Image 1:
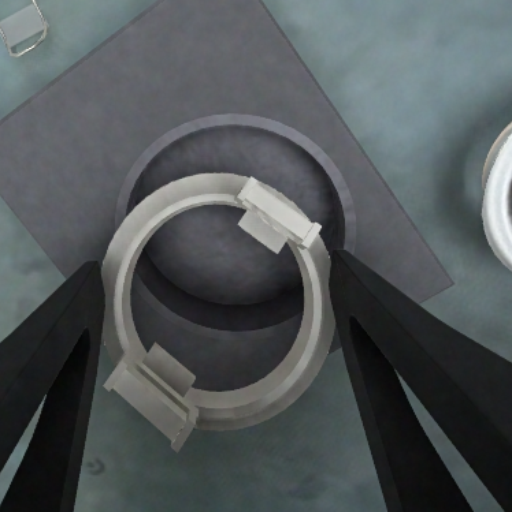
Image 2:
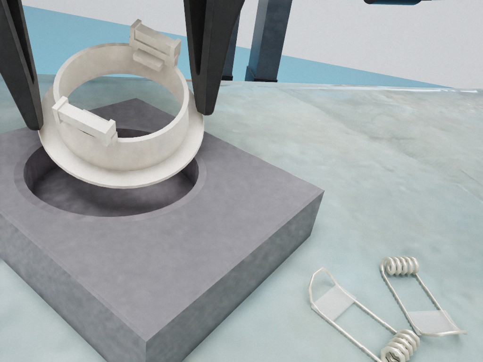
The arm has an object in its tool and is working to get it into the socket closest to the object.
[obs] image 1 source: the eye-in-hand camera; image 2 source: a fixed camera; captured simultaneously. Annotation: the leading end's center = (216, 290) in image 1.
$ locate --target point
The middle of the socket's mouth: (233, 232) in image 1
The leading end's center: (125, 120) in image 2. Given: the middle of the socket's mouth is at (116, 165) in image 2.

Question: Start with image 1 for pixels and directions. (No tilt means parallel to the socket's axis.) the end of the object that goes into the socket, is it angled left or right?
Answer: left
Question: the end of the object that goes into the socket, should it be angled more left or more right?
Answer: right
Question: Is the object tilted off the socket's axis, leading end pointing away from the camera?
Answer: yes
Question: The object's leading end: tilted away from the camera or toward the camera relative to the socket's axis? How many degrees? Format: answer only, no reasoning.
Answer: 27° away
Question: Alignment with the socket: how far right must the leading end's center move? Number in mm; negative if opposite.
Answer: 3.6
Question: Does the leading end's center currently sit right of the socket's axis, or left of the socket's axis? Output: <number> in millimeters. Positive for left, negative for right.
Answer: 3.6
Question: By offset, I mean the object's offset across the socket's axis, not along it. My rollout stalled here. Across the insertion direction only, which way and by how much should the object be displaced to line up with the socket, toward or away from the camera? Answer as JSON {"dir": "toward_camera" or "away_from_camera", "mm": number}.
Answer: {"dir": "toward_camera", "mm": 9.8}
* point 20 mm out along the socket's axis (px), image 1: (232, 267)
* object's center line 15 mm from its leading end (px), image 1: (217, 296)
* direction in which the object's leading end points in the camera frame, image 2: [-0.22, 0.49, 0.84]
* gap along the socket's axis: 14.6 mm
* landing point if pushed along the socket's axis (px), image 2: (125, 152)
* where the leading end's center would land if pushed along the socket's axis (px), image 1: (219, 262)
